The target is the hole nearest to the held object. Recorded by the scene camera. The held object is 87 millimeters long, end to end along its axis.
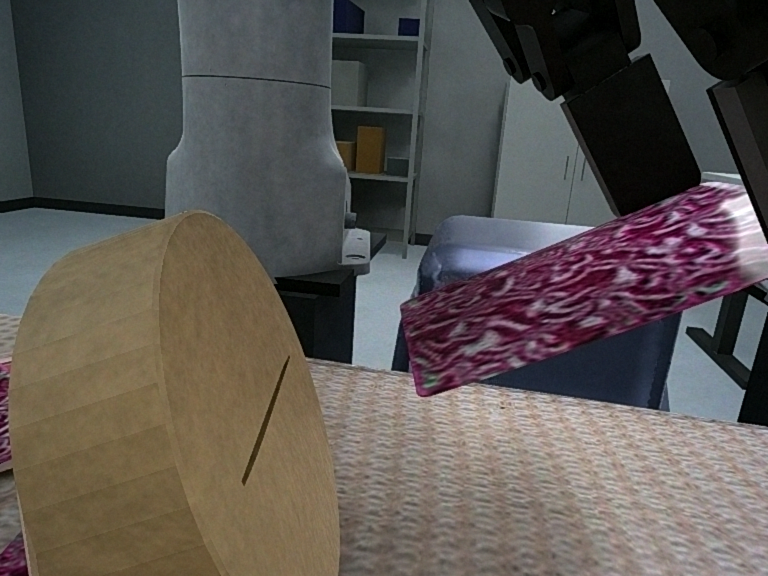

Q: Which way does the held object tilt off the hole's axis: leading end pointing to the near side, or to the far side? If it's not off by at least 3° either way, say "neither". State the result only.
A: neither
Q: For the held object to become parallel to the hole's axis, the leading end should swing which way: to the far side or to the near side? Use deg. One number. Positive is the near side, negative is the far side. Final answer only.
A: 1.1
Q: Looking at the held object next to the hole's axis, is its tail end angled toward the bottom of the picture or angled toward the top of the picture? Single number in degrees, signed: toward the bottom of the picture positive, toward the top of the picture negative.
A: -3.1
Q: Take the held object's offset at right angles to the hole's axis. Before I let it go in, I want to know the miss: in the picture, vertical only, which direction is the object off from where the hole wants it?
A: Up
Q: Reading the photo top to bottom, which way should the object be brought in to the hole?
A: Toward the bottom
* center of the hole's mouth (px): [271, 405]
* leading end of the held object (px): [406, 341]
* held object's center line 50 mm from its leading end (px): [623, 259]
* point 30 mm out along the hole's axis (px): [399, 365]
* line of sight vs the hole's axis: 72.2°
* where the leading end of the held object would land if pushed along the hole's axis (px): [266, 386]
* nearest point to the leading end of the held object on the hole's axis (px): [412, 361]
